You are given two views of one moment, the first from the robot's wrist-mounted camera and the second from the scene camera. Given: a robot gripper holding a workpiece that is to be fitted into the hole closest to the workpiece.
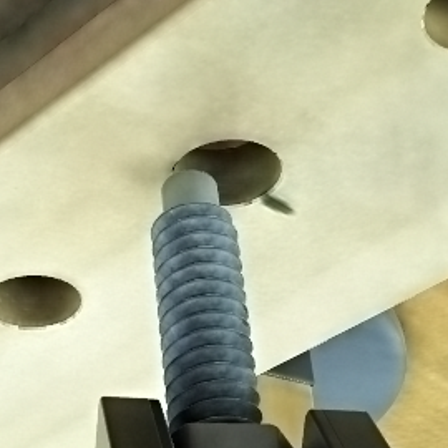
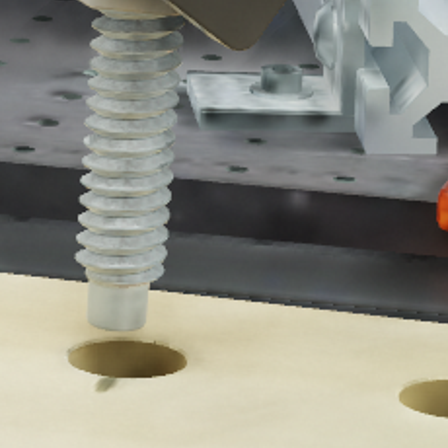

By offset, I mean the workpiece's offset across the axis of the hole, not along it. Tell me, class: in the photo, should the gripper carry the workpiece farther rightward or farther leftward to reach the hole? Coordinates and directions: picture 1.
It should carry it farther rightward.
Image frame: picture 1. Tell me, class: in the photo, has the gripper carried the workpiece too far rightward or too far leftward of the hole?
It has carried it too far leftward.
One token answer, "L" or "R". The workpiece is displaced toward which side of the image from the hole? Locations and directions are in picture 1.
L
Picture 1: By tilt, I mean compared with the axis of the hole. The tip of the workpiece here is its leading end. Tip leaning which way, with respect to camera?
Away from the camera.
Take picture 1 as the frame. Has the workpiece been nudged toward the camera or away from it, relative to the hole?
Toward it
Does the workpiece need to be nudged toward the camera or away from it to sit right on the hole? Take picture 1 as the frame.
Away from it
